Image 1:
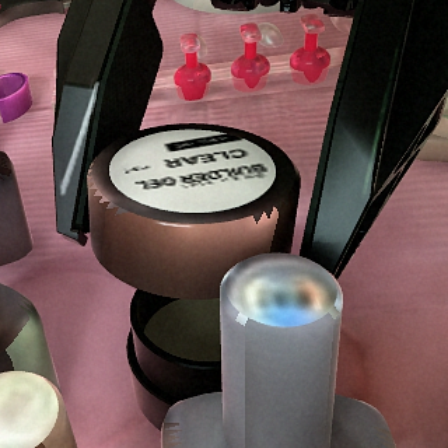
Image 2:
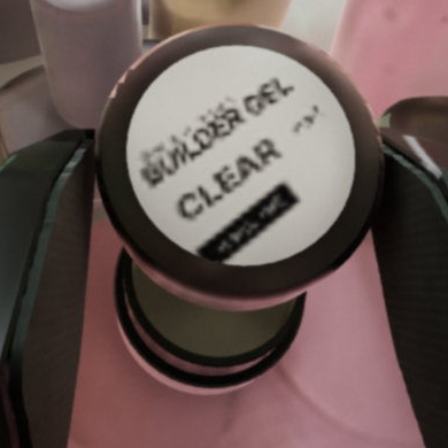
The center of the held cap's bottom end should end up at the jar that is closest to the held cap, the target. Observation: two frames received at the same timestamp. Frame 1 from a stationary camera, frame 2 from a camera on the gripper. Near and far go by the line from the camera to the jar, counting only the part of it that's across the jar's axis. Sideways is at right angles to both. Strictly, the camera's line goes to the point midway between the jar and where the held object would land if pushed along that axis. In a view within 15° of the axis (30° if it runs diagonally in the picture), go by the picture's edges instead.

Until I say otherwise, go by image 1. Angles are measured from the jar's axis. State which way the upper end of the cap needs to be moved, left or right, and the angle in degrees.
Left, 5 degrees
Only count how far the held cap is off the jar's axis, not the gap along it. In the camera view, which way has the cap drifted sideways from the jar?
To the left
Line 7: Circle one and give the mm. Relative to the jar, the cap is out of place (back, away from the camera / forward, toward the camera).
Forward, toward the camera, 6.2 mm
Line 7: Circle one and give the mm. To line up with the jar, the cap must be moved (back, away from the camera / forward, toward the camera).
Back, away from the camera, 6.2 mm
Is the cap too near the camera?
Yes
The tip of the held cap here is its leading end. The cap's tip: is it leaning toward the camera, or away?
toward
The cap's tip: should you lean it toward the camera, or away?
away
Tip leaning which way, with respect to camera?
Toward the camera.
